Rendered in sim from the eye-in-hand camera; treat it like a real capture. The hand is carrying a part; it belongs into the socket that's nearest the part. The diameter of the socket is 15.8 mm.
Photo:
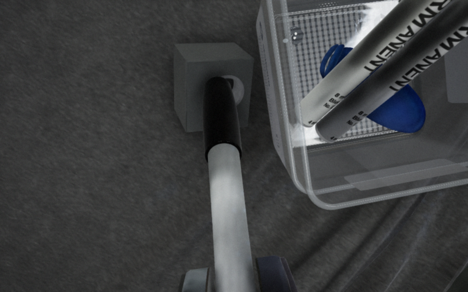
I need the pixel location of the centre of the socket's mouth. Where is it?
(226, 93)
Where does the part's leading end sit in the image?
(217, 87)
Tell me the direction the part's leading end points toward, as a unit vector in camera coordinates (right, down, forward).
[-0.08, -0.62, 0.78]
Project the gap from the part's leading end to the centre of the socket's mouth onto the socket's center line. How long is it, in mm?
3 mm
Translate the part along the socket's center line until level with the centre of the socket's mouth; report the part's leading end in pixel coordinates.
(215, 84)
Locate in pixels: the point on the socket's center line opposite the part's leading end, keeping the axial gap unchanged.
(228, 95)
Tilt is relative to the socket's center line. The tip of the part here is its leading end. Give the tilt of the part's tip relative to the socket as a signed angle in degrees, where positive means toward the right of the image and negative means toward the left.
+14.5°
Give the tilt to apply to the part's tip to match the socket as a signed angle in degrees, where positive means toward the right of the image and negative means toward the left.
-14.5°
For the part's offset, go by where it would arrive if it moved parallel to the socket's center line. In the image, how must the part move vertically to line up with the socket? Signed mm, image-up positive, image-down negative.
-5 mm
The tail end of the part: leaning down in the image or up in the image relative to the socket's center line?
down
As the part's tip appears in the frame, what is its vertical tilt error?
Tip tilted up
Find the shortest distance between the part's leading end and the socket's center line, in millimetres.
8 mm
